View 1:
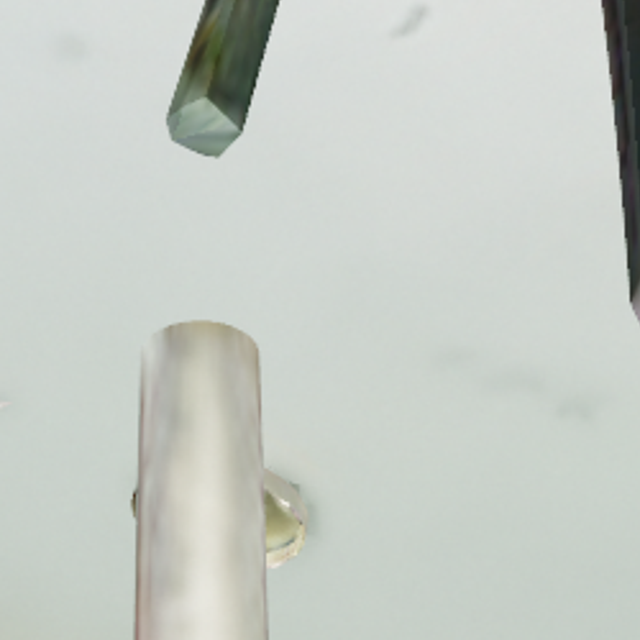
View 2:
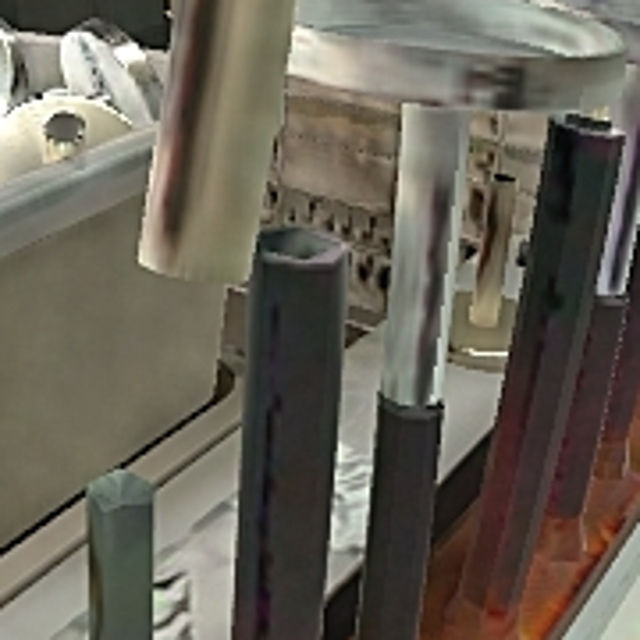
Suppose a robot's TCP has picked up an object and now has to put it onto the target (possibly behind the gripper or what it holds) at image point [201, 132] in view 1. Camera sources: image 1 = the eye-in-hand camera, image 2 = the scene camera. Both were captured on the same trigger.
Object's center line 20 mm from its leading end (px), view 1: (200, 526)
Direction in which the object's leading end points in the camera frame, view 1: [-0.02, -0.88, 0.47]
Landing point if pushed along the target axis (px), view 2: (188, 473)
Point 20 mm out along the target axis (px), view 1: (159, 255)

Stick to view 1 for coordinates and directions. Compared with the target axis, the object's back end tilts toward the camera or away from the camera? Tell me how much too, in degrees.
1° away

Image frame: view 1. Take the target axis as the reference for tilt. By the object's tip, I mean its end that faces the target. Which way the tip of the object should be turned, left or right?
It should be turned to the right.
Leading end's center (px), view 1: (199, 356)
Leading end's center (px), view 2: (193, 267)
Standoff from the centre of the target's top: 0.0273 m
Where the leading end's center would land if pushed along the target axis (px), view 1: (251, 181)
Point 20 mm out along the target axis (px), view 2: (118, 338)
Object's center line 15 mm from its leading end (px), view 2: (215, 135)
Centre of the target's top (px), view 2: (120, 486)

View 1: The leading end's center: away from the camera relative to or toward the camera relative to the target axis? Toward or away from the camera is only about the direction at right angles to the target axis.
Away

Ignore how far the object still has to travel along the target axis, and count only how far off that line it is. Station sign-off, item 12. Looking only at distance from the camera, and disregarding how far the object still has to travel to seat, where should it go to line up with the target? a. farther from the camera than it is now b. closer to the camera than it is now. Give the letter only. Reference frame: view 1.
b

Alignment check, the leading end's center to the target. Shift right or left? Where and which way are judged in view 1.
Left
